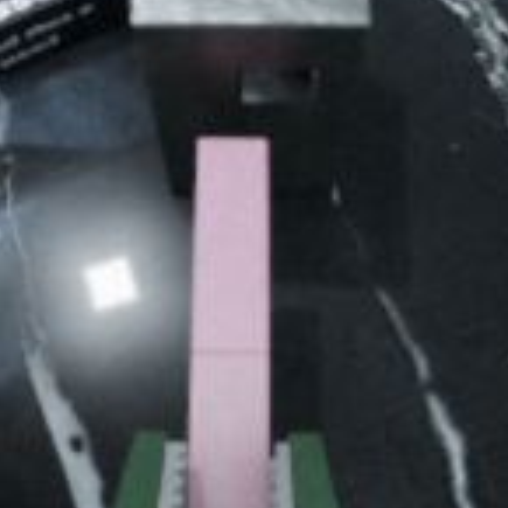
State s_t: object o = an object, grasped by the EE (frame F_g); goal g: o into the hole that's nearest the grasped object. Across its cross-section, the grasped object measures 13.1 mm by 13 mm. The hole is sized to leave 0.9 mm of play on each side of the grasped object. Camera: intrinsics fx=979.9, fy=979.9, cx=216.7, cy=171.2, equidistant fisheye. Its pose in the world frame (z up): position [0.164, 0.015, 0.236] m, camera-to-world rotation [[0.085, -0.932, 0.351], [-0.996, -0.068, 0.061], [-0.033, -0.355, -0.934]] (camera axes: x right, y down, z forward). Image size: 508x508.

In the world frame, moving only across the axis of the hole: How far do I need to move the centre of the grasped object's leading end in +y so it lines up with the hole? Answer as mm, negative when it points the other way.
-8.4
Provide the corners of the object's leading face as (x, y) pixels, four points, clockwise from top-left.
(197, 136), (267, 136), (265, 173), (198, 172)
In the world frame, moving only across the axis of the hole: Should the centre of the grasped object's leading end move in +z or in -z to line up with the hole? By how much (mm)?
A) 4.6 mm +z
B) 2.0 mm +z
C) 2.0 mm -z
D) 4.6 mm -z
A
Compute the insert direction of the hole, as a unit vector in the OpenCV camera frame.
[0.02, -0.93, 0.35]
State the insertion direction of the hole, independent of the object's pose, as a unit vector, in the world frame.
[1.00, 0.06, 0.00]
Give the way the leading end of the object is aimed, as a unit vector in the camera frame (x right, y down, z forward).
[0.02, -0.85, 0.52]
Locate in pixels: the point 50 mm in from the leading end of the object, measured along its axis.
(229, 407)
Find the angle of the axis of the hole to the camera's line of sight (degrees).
64 degrees
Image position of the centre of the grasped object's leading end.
(232, 155)
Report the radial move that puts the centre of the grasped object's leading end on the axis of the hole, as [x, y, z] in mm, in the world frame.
[0.5, -8.4, 4.6]
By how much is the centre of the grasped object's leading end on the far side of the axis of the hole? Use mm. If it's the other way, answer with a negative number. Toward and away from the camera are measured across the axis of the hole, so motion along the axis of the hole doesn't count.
4.6
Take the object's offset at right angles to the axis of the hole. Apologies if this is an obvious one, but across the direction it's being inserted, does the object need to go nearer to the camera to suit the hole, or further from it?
nearer
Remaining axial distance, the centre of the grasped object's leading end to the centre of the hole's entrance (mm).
12.5 mm
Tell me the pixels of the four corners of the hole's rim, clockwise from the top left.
(237, 68), (317, 69), (313, 102), (238, 102)
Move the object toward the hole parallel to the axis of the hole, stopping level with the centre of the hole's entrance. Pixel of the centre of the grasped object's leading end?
(233, 96)
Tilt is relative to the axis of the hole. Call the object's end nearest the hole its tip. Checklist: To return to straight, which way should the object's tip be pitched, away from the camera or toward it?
The tip should be pitched 10° toward the camera.
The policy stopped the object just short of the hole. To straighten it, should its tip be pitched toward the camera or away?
Its tip should be pitched toward the camera.
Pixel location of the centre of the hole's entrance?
(276, 86)
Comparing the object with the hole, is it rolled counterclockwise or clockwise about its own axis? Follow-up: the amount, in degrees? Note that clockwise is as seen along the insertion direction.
Clockwise, 2 degrees
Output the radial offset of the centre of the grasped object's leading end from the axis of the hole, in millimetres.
9.6 mm
